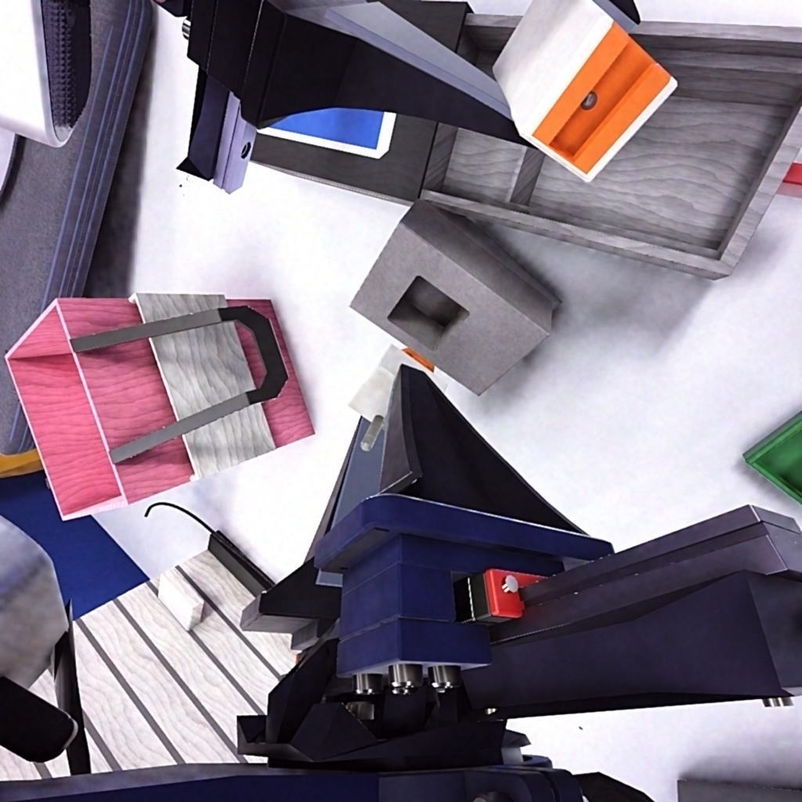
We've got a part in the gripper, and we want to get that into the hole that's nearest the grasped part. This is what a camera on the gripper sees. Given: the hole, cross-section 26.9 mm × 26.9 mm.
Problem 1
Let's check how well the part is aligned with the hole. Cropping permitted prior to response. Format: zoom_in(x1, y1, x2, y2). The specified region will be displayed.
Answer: zoom_in(290, 250, 570, 530)
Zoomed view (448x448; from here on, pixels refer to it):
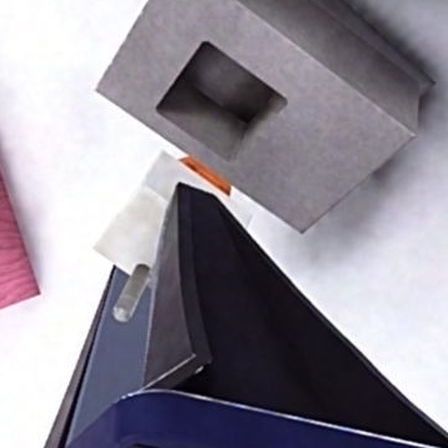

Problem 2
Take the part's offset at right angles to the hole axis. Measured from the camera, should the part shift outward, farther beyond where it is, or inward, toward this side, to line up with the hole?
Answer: Inward

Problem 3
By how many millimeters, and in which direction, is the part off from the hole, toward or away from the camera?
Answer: 7.2 mm away from the camera

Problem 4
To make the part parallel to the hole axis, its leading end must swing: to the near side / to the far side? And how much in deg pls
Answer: Near side, 0.3 degrees

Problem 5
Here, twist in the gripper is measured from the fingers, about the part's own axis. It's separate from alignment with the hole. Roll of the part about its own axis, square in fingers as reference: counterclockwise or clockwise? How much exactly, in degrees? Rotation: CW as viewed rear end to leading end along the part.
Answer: Clockwise, 1.6 degrees

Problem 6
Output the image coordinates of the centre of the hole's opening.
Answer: (219, 105)

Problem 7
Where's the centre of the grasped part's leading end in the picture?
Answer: (187, 195)

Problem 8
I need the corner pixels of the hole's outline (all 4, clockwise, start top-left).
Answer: (204, 38), (290, 101), (232, 164), (153, 110)

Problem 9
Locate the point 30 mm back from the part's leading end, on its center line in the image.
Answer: (146, 280)

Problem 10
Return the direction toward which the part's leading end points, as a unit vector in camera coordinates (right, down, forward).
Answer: [0.30, -0.64, 0.71]

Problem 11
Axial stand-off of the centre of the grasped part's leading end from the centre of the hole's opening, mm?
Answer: 30.2 mm

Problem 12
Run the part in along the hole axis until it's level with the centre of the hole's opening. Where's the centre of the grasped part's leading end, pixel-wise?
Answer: (217, 129)
